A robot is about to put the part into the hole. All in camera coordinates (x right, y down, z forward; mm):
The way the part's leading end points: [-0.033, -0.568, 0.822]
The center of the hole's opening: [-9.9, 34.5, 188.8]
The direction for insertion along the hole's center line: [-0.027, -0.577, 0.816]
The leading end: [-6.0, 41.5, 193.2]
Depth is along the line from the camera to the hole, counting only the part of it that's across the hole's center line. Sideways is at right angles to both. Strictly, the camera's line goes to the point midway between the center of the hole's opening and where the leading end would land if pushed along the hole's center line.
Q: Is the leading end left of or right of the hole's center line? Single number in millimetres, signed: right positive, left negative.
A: 4.2
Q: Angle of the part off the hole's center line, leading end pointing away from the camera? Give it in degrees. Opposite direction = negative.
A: 0.7
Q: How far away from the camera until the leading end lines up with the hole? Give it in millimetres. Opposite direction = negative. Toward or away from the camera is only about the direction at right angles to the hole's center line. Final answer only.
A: -8.2
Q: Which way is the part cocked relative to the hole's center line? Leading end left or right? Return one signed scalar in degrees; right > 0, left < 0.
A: -0.3
